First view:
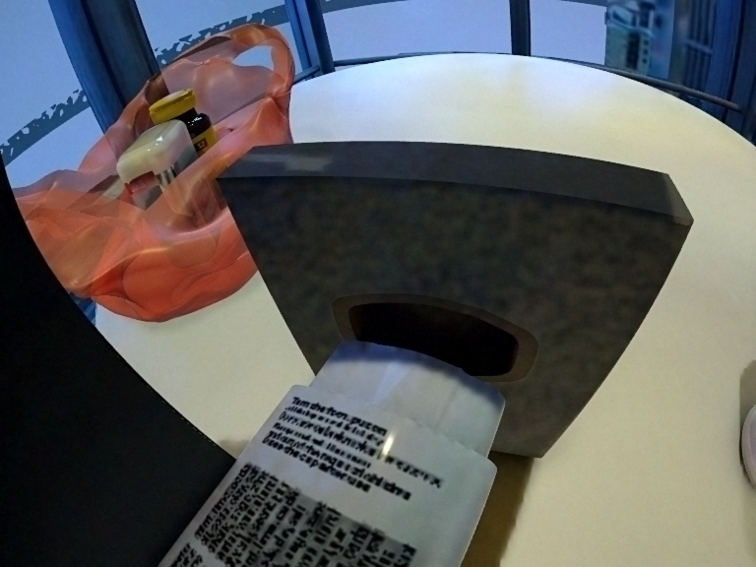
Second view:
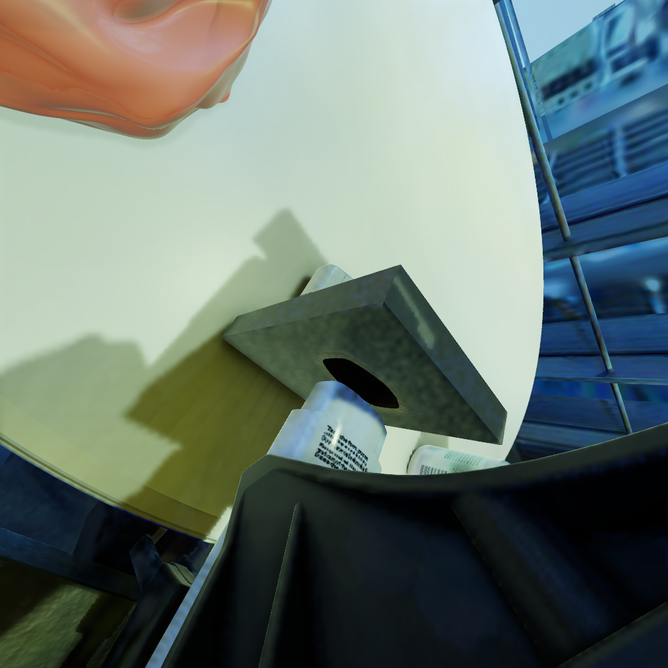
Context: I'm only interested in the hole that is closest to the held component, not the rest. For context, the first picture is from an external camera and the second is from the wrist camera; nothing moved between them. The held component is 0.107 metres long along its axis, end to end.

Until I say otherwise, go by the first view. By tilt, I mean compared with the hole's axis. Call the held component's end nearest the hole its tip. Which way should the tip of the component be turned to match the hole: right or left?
Left
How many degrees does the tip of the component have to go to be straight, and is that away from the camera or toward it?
5°, toward the camera
